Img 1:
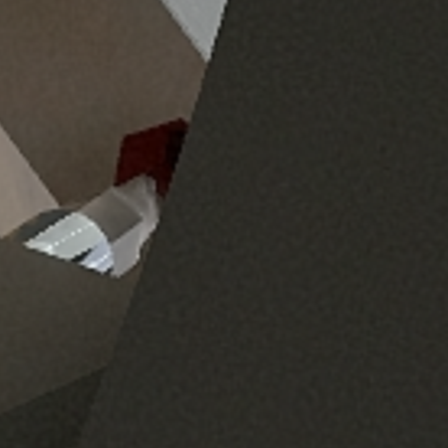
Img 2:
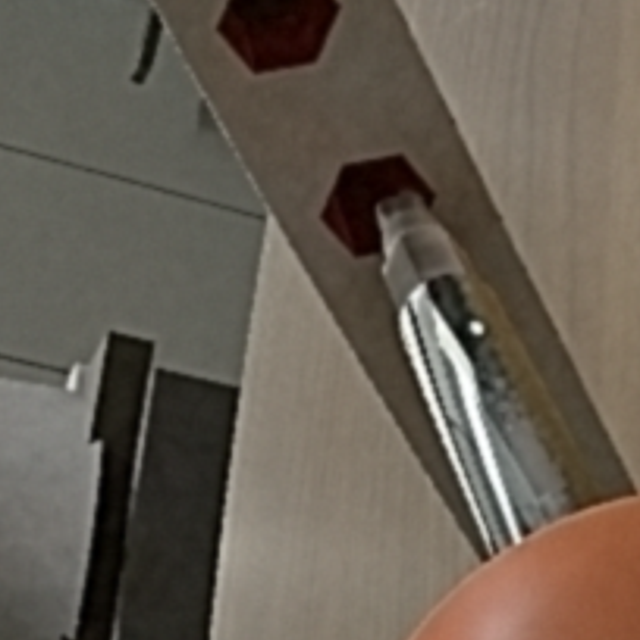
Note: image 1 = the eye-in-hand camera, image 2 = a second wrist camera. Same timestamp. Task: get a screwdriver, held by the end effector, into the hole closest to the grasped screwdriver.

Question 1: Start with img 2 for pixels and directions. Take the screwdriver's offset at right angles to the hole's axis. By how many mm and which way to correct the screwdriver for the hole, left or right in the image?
2 mm left

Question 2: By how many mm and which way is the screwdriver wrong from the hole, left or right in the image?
2 mm right

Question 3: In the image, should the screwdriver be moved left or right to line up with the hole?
Left
